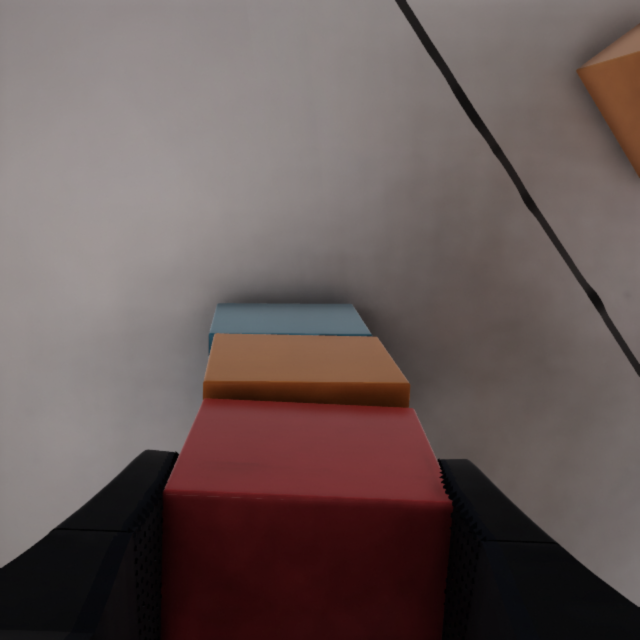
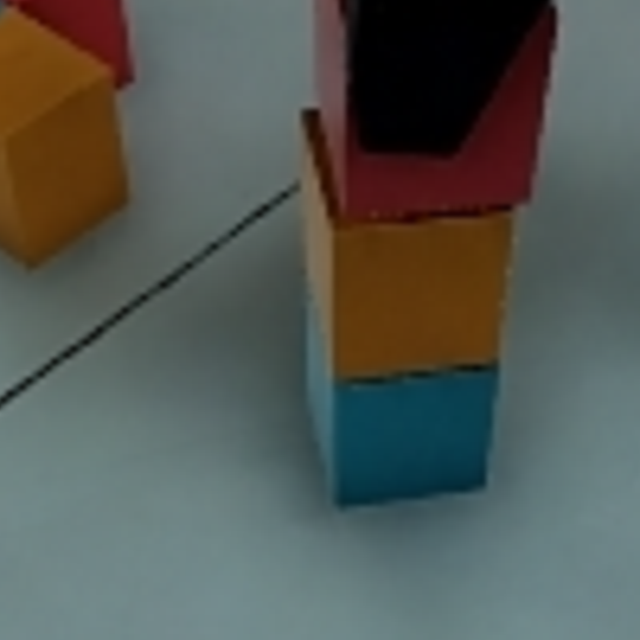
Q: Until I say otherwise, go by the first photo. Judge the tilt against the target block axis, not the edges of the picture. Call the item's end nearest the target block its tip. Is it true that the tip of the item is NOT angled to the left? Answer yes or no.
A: yes
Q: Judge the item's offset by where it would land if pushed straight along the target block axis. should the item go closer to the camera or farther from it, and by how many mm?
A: closer to the camera, 3 mm
